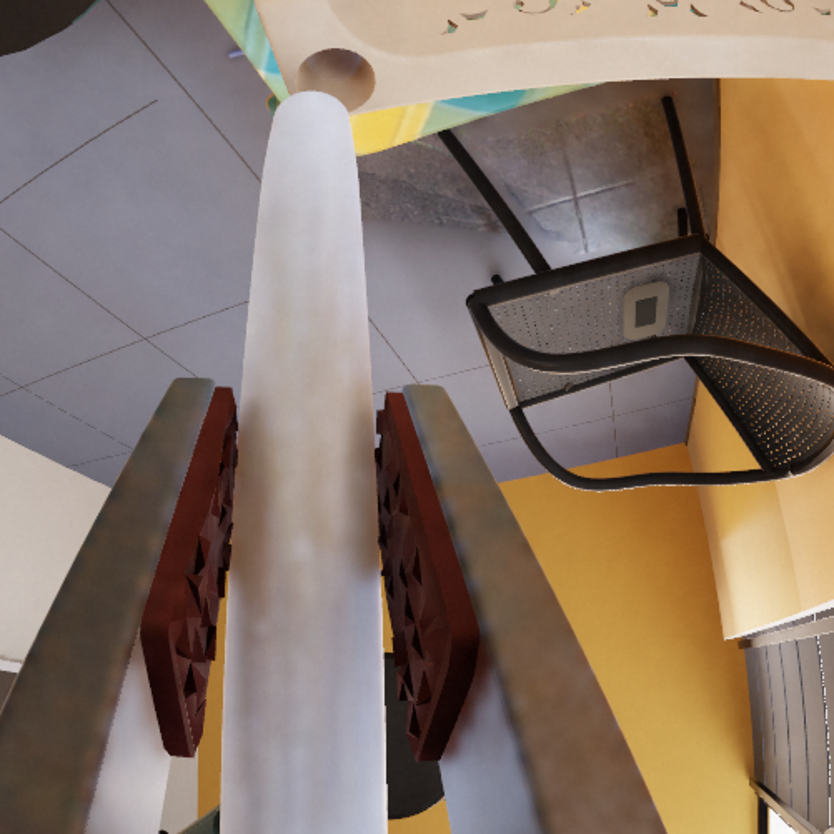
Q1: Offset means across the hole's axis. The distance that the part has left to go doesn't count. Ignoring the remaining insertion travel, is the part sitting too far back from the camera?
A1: Yes.
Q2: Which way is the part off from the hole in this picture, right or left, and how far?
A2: Left, 4.8 mm
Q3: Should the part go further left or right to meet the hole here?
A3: right
